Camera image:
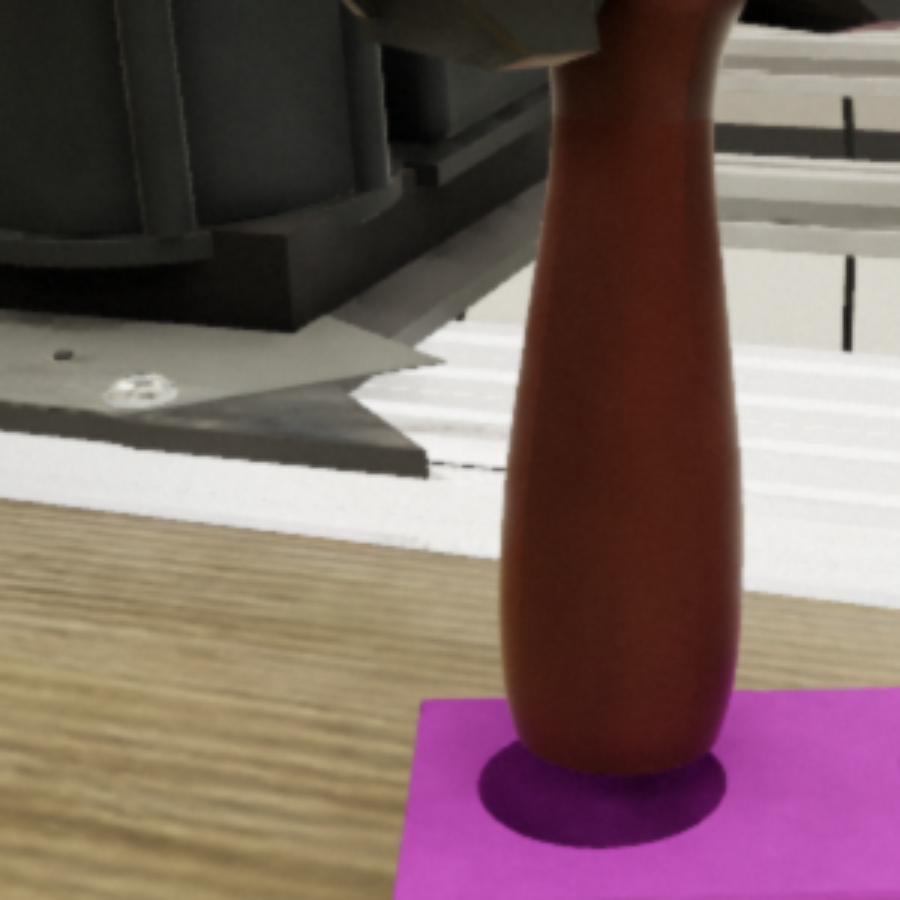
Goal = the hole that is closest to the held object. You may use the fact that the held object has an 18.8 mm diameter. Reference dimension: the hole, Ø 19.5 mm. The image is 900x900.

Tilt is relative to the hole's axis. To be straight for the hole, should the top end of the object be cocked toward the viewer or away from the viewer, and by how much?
Toward the viewer, 2.1°
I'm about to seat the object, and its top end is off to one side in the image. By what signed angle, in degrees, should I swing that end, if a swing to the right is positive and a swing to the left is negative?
-2.3°
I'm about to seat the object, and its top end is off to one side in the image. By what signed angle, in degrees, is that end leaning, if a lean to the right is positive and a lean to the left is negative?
2.3°
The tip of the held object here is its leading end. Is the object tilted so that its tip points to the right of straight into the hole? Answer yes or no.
no
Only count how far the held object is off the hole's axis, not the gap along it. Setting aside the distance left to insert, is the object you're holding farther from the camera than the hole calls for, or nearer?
Farther
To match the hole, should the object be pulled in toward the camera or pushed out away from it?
Pulled in
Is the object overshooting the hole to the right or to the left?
right
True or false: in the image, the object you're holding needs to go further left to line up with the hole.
True
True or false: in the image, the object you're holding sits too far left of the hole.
False
